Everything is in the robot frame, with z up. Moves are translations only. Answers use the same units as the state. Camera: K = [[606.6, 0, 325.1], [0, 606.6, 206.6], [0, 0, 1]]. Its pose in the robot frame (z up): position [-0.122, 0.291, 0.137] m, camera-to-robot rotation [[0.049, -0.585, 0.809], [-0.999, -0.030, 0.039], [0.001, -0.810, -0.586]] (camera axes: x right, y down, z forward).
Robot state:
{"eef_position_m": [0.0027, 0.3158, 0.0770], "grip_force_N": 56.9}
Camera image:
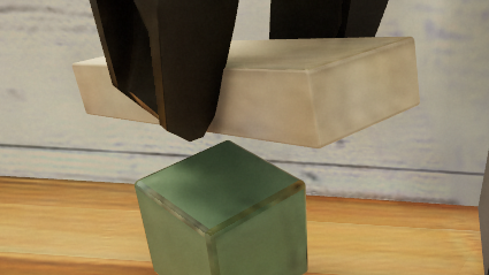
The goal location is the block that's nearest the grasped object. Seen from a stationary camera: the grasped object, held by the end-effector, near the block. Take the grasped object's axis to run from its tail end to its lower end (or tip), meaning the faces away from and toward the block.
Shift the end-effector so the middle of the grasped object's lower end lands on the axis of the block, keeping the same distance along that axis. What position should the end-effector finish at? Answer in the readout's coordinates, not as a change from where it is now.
[-0.0082, 0.3172, 0.0770]
